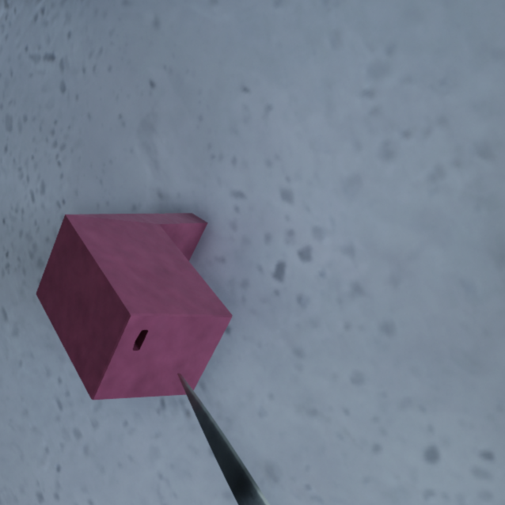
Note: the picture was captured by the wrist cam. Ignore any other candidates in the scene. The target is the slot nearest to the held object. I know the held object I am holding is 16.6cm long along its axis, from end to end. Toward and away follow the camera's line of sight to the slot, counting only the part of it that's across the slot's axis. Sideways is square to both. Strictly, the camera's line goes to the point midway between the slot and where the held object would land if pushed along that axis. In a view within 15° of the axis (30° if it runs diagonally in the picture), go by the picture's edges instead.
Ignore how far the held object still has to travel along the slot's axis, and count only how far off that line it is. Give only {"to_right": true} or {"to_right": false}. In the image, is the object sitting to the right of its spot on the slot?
{"to_right": true}

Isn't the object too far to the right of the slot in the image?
Yes

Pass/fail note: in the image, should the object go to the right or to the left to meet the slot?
To the left

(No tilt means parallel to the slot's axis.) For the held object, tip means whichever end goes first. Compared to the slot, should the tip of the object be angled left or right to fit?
Left.

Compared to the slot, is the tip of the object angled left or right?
Right.

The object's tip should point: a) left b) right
a

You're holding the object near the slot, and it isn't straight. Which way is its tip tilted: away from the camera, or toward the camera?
away

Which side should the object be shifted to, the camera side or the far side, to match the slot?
The camera side, 6.6 mm.

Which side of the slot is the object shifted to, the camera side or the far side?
The far side, 6.6 mm.

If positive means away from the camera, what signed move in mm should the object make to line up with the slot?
-6.6 mm
